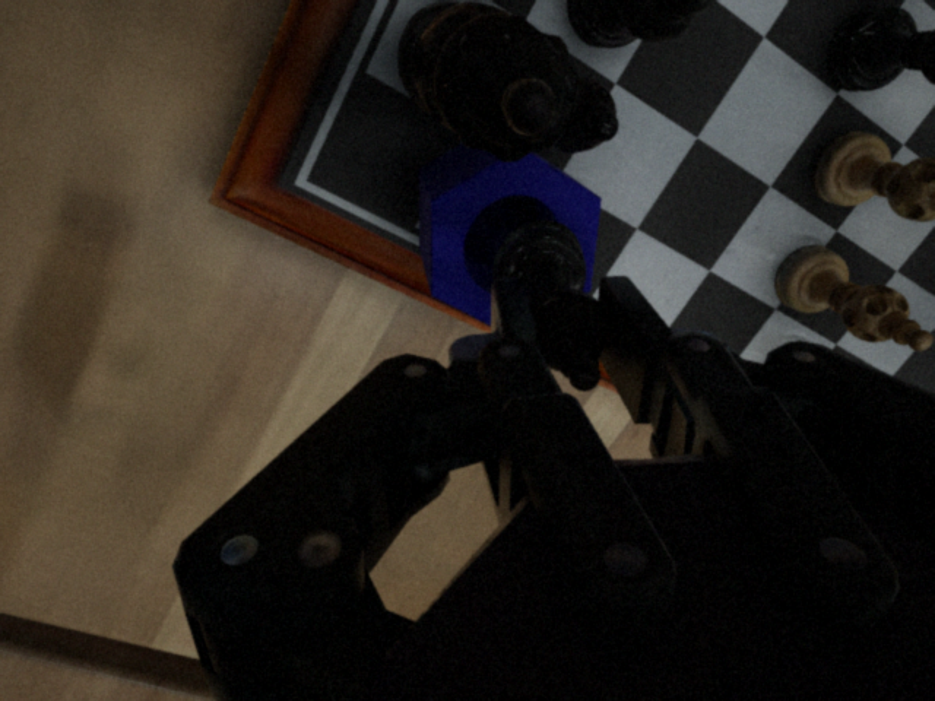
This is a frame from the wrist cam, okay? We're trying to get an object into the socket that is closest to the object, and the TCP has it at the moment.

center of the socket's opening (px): (515, 248)
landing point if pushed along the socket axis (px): (537, 263)
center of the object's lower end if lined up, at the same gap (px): (517, 251)

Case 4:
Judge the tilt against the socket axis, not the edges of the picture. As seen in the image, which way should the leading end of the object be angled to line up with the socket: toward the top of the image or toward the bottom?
bottom

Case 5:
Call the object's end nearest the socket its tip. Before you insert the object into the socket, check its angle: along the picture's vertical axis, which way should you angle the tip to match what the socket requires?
Down

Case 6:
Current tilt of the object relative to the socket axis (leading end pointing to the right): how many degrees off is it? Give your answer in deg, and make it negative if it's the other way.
+5

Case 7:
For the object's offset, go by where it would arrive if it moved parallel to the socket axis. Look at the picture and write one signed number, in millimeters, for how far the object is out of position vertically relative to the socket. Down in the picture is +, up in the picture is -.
+5 mm

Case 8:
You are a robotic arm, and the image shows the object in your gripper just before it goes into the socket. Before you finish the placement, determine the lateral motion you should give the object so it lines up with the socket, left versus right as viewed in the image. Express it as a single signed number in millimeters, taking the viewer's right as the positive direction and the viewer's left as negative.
-7 mm

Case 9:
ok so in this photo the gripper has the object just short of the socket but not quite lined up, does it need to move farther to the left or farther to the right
farther to the left
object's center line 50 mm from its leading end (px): (570, 341)
